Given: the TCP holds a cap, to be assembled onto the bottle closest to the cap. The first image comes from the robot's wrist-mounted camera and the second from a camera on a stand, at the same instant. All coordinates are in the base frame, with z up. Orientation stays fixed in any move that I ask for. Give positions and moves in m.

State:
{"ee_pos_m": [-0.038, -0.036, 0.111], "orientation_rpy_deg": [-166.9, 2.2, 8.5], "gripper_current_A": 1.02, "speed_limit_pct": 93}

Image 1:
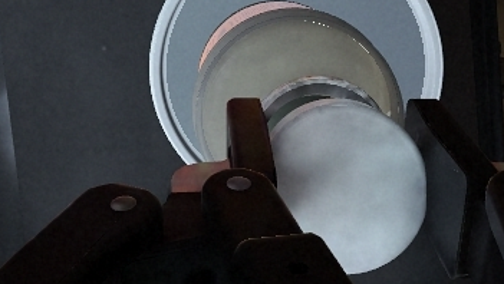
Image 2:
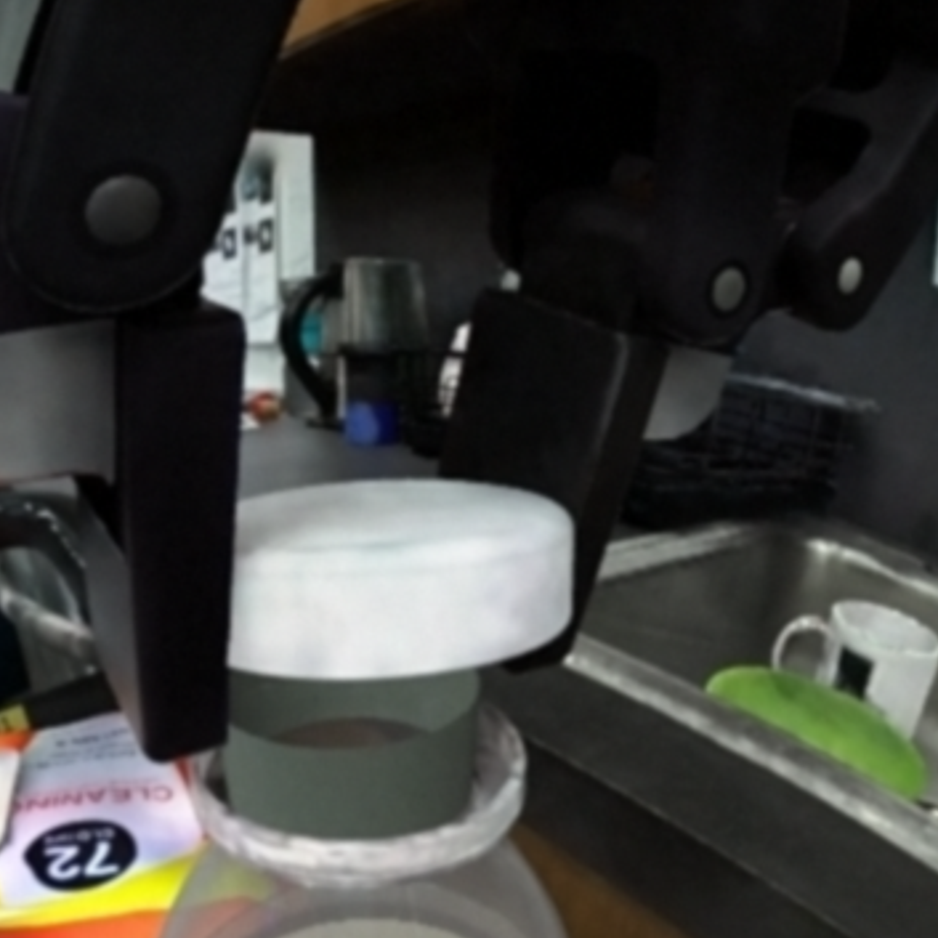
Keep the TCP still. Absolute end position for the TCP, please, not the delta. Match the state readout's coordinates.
[-0.038, -0.036, 0.111]
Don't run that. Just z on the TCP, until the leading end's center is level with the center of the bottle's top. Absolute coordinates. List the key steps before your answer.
Now at [-0.038, -0.036, 0.111]
Move by [0.000, 0.000, -0.015]
x: -0.038 + 0.000 = -0.038
y: -0.036 + 0.000 = -0.036
z: 0.111 - 0.015 = 0.096
So: [-0.038, -0.036, 0.096]
